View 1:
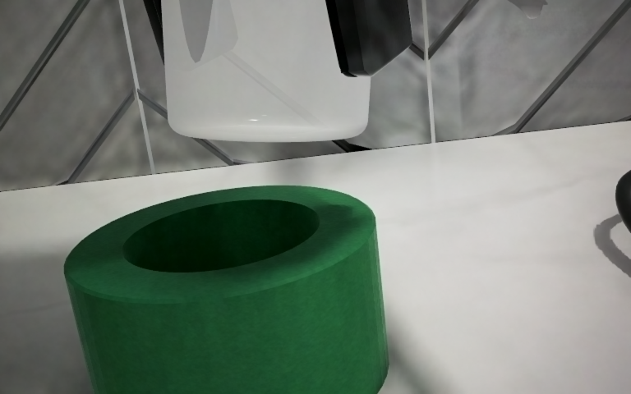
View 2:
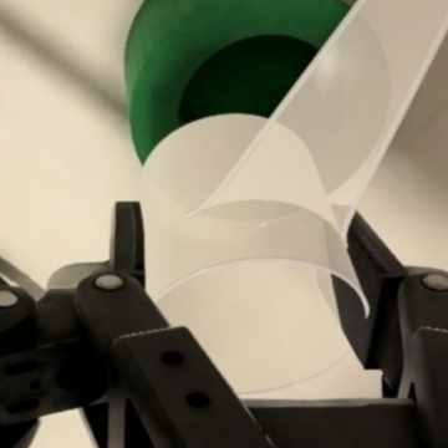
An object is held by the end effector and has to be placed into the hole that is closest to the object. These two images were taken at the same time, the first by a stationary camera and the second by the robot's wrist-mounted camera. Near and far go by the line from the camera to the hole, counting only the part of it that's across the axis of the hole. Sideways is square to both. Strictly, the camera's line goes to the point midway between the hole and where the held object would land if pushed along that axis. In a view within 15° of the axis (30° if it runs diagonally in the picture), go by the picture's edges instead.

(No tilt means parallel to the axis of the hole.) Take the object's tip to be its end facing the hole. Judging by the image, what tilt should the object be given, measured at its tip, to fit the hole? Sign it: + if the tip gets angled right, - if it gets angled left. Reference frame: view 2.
-5.9°

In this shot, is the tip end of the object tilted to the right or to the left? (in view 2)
It's tilted to the right.

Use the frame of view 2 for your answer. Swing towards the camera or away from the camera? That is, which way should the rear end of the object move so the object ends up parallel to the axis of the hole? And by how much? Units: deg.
8.9 deg towards

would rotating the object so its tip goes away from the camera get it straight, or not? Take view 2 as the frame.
yes

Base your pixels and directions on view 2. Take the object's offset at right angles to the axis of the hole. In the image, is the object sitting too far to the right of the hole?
No

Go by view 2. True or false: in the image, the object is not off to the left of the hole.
False
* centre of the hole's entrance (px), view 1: (222, 231)
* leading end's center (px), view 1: (268, 133)
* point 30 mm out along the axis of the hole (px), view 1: (201, 107)
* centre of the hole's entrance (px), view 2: (261, 115)
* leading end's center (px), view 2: (225, 177)
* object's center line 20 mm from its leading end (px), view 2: (234, 235)
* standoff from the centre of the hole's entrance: 22.9 mm
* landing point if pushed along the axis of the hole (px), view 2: (211, 134)
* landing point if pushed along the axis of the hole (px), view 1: (281, 229)
